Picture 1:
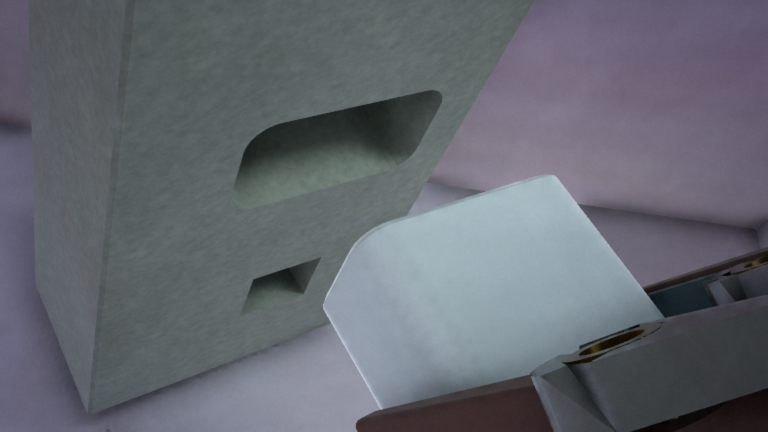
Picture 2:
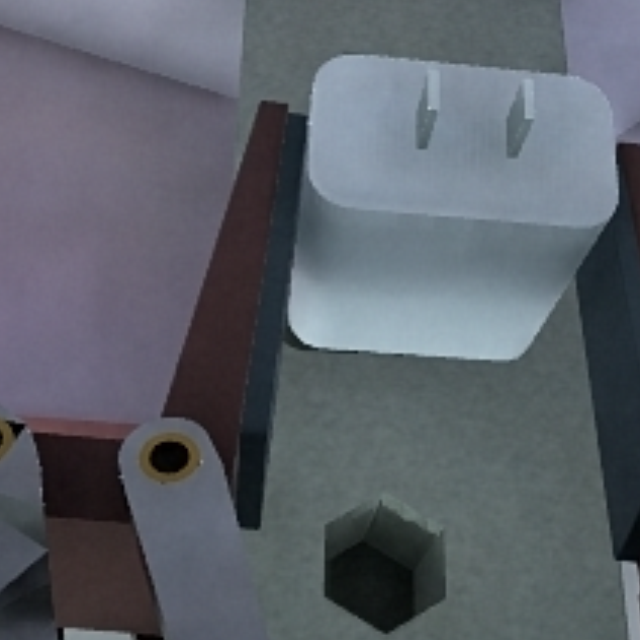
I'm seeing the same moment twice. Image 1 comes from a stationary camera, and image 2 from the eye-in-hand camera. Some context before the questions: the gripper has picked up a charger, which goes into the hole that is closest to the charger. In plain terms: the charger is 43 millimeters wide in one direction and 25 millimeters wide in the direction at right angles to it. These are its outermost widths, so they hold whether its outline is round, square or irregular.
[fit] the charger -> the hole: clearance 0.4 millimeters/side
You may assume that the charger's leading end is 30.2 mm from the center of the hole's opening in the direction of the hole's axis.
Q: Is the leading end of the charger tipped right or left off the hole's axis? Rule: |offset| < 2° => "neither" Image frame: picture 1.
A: neither
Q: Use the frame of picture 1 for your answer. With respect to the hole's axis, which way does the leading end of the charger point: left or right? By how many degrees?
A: Left, 1°
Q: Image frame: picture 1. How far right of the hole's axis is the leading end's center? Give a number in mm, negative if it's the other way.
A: 7.0
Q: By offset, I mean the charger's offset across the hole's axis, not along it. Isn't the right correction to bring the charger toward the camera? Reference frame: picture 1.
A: No
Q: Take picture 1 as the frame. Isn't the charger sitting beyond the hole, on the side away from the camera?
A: No
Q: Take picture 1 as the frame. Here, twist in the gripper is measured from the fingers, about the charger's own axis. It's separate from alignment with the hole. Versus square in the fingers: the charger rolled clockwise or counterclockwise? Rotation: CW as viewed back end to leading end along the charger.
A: Counterclockwise
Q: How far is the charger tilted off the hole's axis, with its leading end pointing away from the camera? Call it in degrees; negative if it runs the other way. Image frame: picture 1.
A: 1
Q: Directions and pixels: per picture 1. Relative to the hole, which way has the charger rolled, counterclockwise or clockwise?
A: Clockwise
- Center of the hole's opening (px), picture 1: (339, 150)
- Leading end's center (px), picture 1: (440, 237)
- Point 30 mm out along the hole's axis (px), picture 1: (416, 275)
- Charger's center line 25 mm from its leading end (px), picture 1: (525, 364)
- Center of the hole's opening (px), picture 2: (383, 296)
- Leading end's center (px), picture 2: (411, 291)
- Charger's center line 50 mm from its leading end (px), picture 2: (465, 139)
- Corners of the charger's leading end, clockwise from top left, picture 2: (295, 219), (527, 238), (532, 365), (286, 348)
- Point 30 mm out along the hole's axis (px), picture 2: (404, 225)
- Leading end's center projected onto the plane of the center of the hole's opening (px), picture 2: (388, 357)
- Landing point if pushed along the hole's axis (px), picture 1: (354, 104)
